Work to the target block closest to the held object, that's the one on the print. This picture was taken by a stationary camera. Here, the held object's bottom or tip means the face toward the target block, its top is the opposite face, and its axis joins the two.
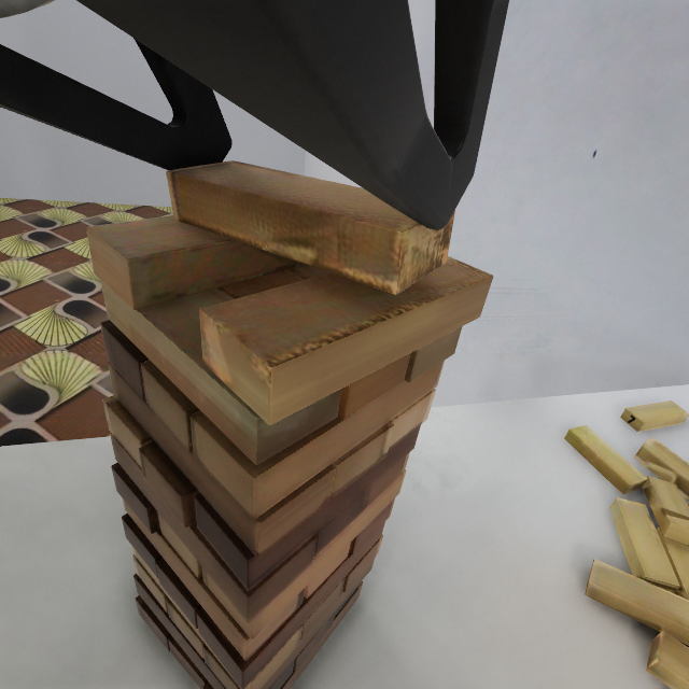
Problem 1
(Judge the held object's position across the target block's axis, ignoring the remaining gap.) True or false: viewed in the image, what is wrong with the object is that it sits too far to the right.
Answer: True

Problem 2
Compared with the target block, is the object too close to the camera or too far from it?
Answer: Too far

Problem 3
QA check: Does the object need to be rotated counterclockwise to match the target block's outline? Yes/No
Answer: No

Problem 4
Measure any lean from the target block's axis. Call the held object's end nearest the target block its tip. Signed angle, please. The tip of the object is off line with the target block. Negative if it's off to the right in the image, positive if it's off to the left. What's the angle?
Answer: -5°

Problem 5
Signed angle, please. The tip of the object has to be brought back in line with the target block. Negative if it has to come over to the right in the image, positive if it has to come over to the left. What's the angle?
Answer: 5°
